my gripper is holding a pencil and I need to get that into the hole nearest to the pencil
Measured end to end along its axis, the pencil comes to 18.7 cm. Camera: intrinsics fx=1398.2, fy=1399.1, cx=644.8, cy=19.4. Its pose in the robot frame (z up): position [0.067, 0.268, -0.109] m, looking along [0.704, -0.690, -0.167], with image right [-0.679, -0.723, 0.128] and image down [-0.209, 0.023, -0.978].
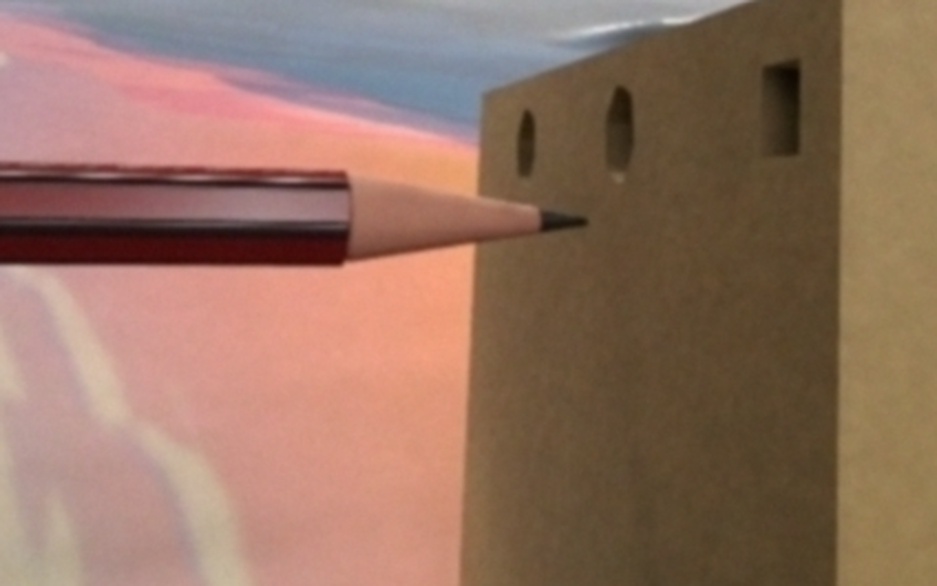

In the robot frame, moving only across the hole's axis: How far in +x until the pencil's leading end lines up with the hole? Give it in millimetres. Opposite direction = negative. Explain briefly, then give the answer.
Move down in the image ≈ -7.1 mm, along [-0.26, 0.13, -0.96]
Move away from the camera ≈ -1.8 mm, along [0.86, -0.42, -0.29]
x: -7.1 × -0.26 + -1.8 × 0.86 = 0.3 mm
Answer: 0.3
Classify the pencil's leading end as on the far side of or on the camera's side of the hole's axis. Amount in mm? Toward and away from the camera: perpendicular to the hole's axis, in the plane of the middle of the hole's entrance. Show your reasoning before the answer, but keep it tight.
Leading end at [587, 221], hole at [619, 133]
Gap along the axis ≈ 1.7 mm
Pushed straight in, it lands at [608, 222]
Its miss has a component of 6.6 px away from the camera
Scale that way ≈ 3.69 px/mm
Offset = 6.6 / 3.69 = 1.8 mm
Answer: Far side, 1.8 mm
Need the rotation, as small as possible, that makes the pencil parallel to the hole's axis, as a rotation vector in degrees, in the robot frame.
[1, 0, 0]
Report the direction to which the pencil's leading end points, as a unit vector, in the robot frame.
[-0.44, -0.90, 0.01]
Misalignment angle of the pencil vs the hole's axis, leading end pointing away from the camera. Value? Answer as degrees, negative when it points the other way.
0
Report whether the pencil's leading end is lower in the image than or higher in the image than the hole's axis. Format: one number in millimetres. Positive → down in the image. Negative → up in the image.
7.1
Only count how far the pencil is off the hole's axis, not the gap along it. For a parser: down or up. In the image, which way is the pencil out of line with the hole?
down
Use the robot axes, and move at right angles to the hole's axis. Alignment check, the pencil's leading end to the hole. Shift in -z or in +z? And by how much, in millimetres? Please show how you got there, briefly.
Move down in the image ≈ -7.1 mm, along [-0.26, 0.13, -0.96]
Move away from the camera ≈ -1.8 mm, along [0.86, -0.42, -0.29]
z: -7.1 × -0.96 + -1.8 × -0.29 = 7.3 mm
Answer: +z, 7.3 mm
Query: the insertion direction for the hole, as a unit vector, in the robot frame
[-0.44, -0.90, 0.00]
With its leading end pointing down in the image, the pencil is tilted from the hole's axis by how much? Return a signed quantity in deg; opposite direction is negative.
-1
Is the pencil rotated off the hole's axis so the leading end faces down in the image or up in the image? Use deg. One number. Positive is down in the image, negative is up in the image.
-1
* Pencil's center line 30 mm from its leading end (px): [190, 215]
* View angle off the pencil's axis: 74 degrees
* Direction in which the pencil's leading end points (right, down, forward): [0.95, 0.06, 0.31]
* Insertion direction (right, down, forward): [0.95, 0.07, 0.31]
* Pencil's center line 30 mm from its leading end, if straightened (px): [191, 210]
